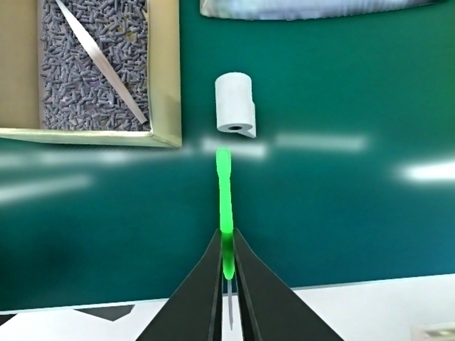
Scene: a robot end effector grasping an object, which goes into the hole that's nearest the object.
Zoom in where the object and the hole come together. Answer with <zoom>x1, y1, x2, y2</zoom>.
<zoom>150, 90, 260, 200</zoom>
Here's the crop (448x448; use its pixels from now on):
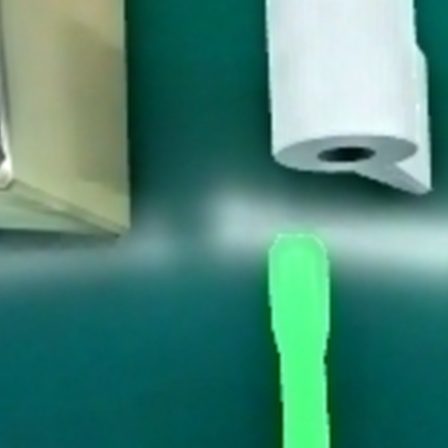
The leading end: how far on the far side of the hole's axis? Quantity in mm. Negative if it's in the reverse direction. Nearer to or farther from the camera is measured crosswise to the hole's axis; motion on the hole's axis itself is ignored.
-6
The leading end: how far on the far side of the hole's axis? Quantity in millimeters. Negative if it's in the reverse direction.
-6
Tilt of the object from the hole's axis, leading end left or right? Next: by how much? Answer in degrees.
0°
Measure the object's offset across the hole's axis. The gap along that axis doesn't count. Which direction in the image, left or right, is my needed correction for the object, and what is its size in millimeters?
Right, 8 mm
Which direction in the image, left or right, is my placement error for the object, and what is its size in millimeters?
Left, 8 mm
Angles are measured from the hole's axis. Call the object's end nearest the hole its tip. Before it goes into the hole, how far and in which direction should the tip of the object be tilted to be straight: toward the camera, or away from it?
8° away from the camera
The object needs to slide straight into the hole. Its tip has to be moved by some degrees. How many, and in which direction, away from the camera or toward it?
8 degrees, away from the camera.
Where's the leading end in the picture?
(296, 235)
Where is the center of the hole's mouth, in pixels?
(345, 155)
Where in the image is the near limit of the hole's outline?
(346, 147)
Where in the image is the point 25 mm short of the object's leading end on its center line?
(304, 399)
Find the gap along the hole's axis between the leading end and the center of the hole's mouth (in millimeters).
13 mm
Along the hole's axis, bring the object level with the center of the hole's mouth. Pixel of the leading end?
(292, 148)
